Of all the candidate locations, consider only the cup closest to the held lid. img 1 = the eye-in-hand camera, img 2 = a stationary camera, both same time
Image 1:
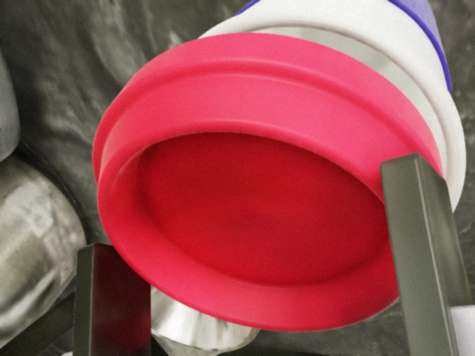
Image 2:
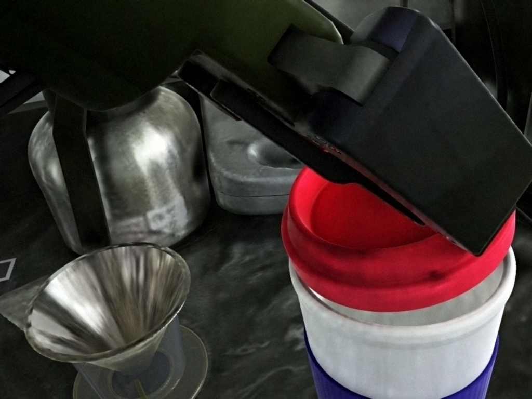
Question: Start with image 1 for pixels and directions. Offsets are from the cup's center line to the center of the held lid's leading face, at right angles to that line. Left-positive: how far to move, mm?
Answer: -6 mm

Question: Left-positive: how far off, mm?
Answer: 6 mm

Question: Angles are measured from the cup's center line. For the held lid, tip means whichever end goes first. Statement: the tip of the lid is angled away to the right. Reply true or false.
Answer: false

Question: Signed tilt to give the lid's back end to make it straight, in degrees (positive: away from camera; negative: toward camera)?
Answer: -8.3°

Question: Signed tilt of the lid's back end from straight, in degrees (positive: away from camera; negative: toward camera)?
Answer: +8.3°

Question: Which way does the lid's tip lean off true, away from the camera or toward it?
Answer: Toward
